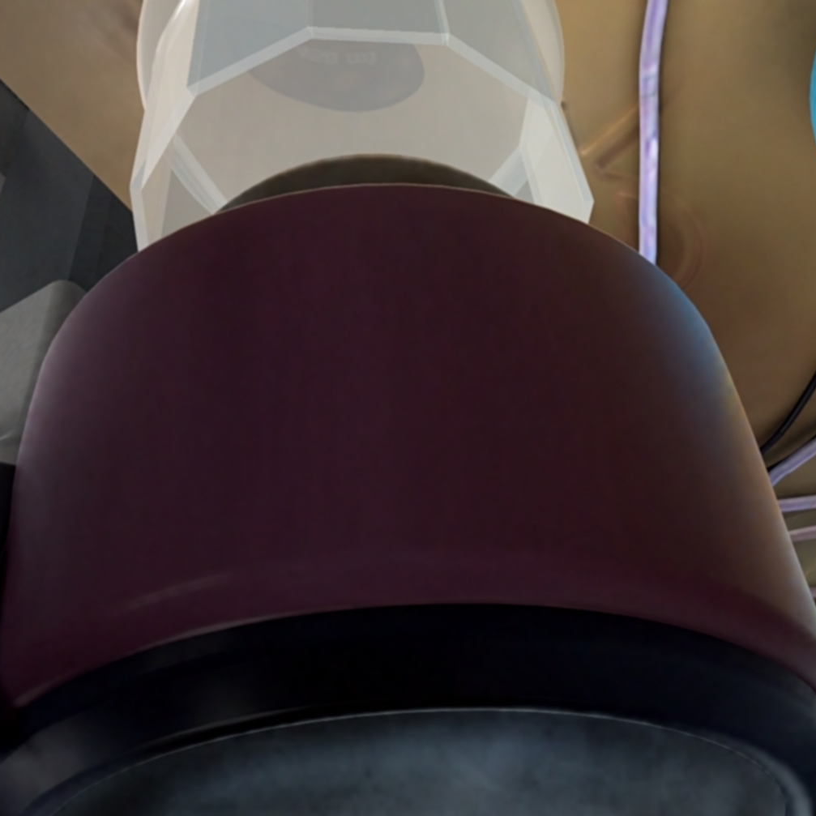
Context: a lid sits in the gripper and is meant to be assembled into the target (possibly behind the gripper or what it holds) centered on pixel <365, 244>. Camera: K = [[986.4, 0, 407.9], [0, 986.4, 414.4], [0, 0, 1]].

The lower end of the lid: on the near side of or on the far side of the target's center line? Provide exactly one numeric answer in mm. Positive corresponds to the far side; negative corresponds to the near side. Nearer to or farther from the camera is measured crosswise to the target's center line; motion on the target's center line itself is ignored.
-3.1
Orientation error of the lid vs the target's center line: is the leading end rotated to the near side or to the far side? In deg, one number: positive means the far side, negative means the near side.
0
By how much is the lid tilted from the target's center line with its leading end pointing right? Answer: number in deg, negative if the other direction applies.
1
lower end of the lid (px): (373, 311)
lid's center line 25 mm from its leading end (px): (384, 471)
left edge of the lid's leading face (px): (182, 324)
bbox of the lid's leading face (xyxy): [180, 146, 562, 435]
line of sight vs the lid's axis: 42°
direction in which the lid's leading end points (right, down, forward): [-0.07, -0.74, 0.67]
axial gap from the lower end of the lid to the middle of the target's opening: 17.3 mm
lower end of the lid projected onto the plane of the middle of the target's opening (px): (366, 225)
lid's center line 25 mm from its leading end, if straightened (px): (386, 469)
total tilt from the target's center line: 1°
